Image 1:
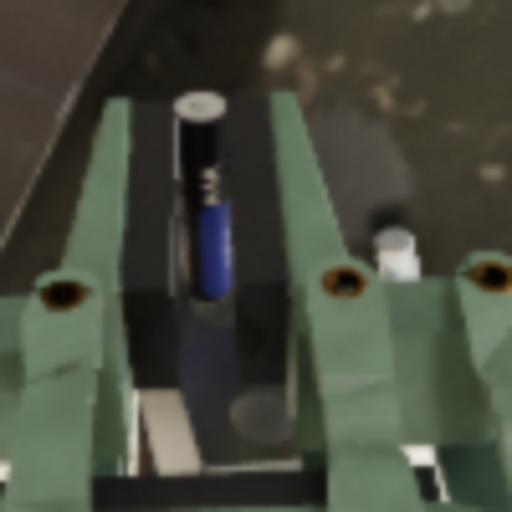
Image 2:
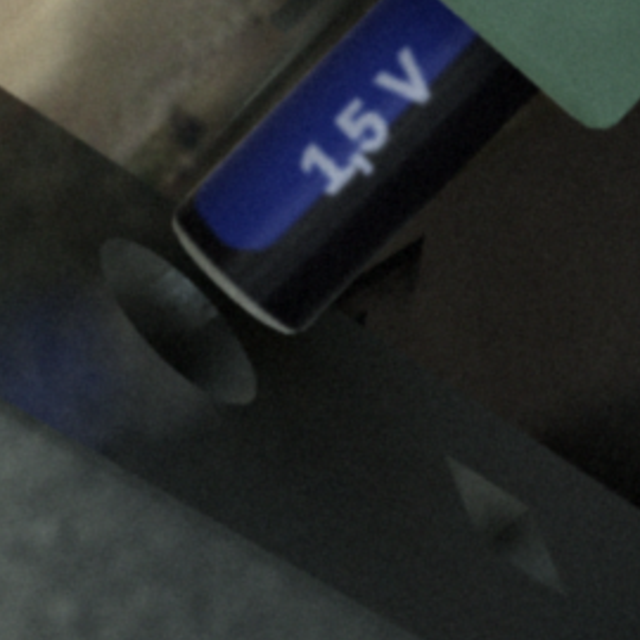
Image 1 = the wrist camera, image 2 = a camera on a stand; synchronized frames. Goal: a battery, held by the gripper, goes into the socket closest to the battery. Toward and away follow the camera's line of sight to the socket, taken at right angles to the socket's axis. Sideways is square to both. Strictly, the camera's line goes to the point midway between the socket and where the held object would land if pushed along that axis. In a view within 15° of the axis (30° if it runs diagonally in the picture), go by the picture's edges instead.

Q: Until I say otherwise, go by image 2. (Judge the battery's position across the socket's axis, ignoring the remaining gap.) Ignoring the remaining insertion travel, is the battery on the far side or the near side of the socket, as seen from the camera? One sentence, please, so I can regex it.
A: It is on the far side.
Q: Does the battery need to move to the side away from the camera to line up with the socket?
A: No
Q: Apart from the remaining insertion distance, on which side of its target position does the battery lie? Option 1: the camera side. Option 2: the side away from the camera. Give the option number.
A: 2
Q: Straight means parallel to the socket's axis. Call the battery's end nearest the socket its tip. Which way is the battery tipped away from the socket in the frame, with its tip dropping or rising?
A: dropping
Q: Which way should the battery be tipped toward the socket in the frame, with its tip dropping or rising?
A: rising
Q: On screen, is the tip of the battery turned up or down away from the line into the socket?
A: down
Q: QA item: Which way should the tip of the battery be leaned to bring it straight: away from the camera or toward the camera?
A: The tip should be leaned 11° away from the camera.
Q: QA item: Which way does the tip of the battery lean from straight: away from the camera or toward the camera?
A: The tip leans 11° toward the camera.
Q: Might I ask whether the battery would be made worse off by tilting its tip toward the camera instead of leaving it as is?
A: Yes
